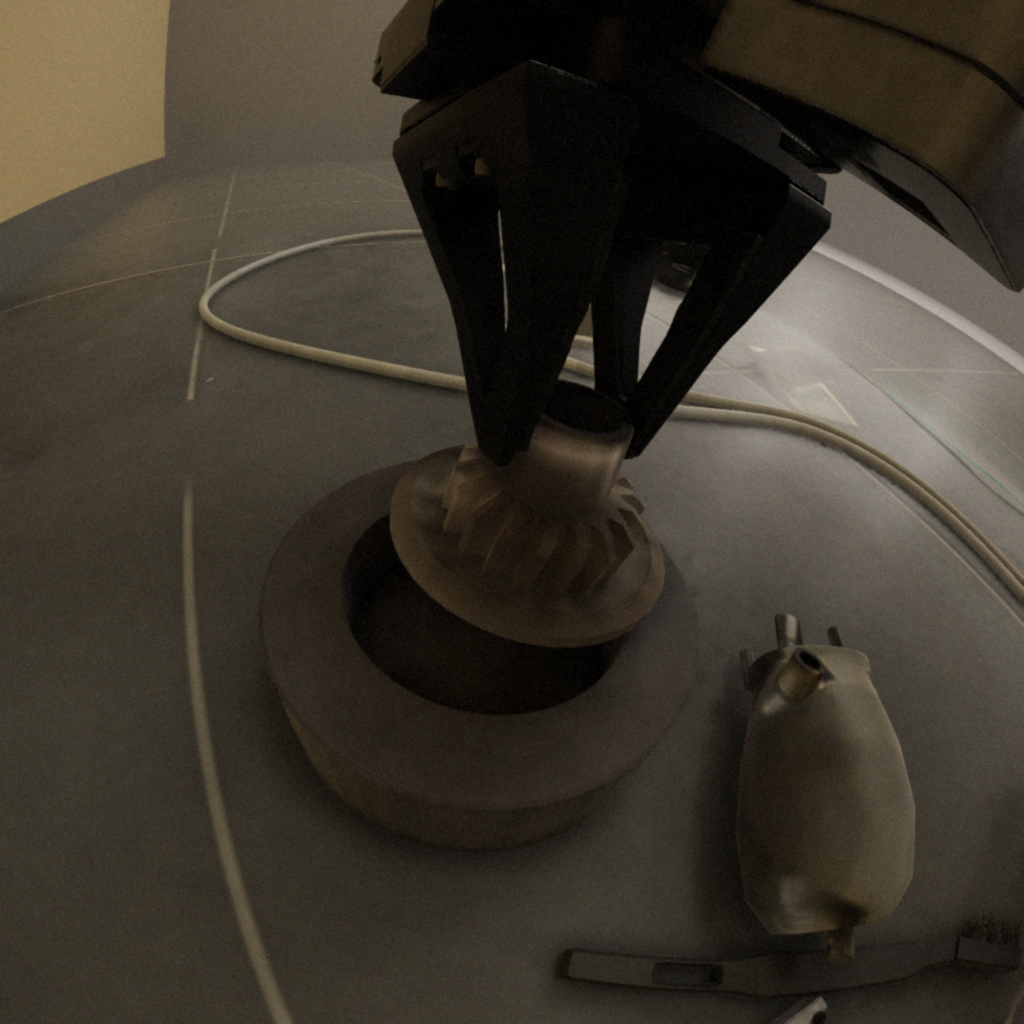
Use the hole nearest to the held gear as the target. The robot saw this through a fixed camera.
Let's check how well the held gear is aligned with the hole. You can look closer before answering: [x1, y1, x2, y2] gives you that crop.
[200, 270, 760, 830]
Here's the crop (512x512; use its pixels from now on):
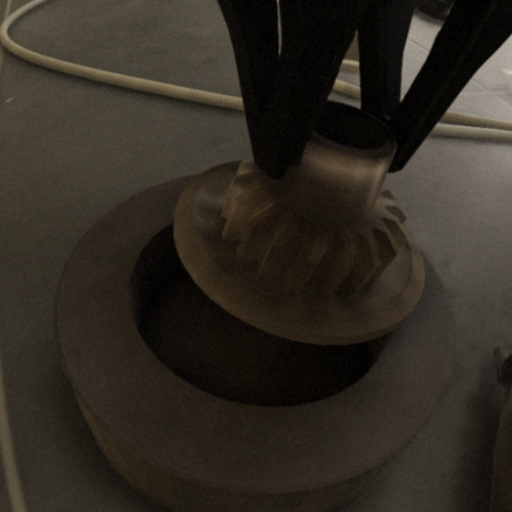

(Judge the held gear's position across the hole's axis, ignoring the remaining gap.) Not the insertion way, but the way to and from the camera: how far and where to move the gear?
12 mm closer to the camera

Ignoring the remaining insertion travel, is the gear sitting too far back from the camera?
Yes.

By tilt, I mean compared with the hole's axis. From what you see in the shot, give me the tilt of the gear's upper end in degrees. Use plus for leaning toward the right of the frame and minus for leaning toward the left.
6°

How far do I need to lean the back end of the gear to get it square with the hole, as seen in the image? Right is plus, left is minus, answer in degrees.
-6°

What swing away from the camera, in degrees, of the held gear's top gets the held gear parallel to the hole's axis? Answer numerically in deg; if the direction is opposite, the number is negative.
-2

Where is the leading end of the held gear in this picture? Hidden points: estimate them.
(299, 245)

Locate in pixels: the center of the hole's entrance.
(261, 288)

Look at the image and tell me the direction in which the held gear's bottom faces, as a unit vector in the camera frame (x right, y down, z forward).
[-0.24, 0.75, 0.61]

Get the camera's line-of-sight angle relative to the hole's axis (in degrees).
41 deg

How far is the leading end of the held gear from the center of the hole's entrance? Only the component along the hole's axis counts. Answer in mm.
10 mm

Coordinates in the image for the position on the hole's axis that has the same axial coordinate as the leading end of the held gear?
(264, 267)

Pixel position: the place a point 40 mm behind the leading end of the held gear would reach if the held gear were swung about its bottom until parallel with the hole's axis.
(321, 138)

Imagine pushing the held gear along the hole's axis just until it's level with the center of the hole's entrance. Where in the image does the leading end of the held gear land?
(294, 266)
